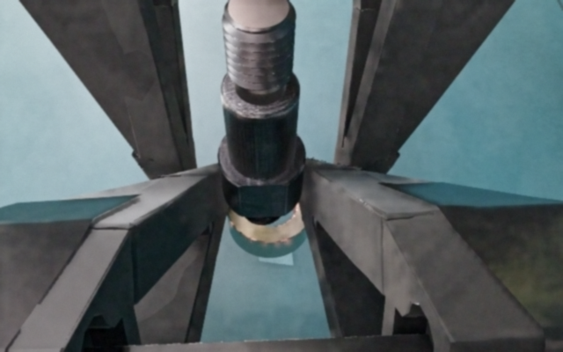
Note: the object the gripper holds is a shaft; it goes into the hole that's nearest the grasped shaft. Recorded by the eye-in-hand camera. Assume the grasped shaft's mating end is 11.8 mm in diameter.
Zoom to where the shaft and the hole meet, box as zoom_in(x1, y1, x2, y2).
zoom_in(140, 70, 360, 290)
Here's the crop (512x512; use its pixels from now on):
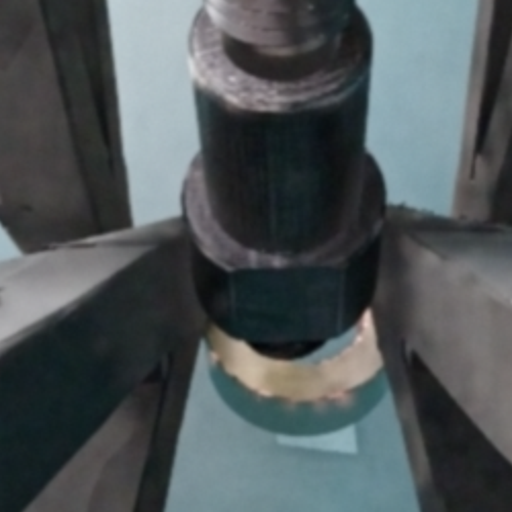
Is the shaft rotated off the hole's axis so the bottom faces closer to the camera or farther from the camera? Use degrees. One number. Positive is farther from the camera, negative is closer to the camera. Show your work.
If it were straight, the shaft would be seen about 30° from end-on
It's seen about 28° from end-on
Its top leans 30 - 28 = 2° closer to the camera, so its bottom points farther from the camera
So: 2
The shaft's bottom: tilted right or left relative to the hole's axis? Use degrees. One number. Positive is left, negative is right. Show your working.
Bottom at x=284, y=320
30 mm back along its center line: x=281, y=170
If it were straight, that would be at x=285, y=160
The difference has a component of 3.7 px left
At about 10.55 px/mm, that's 3.7 / 10.55 = 0.4 mm
Its top leans asin(0.4 / 30) = 1° that way, so its bottom points right
So: -1
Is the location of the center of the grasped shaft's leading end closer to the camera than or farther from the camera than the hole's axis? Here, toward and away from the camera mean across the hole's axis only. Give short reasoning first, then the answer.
Bottom at x=284, y=320, hole at x=303, y=308
Gap along the axis ≈ 4.3 mm
Pushed straight in, it lands at x=284, y=338
Its miss has a component of 30.4 px closer to the camera
Scale that way ≈ 7.15 px/mm
Offset = 30.4 / 7.15 = 4.3 mm
So: closer
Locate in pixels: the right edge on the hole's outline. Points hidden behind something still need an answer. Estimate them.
x=366, y=309
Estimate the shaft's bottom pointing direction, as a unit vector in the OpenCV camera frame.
[-0.02, 0.53, 0.85]
